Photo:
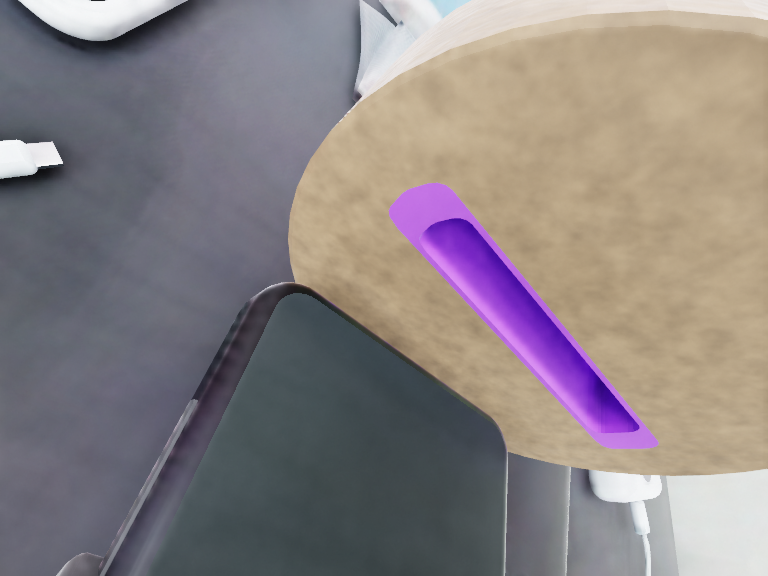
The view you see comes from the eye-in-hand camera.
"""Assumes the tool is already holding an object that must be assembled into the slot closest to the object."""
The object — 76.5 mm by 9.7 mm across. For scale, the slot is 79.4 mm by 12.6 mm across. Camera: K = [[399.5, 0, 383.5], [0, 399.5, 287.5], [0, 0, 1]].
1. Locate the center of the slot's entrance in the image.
[540, 344]

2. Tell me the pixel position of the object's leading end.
[403, 362]

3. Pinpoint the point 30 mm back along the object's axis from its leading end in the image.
[373, 504]

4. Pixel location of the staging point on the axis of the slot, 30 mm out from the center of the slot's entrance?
[524, 473]

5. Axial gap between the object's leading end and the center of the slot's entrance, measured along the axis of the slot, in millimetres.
14 mm

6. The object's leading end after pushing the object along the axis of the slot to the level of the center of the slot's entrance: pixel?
[421, 316]

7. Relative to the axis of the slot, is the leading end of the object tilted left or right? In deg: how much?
Left, 8 degrees

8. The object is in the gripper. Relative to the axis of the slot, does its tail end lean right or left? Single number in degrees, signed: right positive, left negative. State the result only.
8

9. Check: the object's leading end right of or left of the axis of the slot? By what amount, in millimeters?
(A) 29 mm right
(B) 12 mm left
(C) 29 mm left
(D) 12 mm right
C

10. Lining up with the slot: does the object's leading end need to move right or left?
Right

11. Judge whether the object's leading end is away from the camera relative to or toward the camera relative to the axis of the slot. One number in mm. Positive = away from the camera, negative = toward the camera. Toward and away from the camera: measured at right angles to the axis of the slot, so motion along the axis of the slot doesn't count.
2

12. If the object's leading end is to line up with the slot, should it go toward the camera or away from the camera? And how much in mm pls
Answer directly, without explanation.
Toward, 2 mm

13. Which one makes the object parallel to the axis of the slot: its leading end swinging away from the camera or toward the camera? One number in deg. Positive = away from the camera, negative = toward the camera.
3

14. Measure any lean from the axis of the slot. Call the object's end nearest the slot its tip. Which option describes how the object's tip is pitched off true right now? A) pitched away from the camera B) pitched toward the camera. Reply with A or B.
B
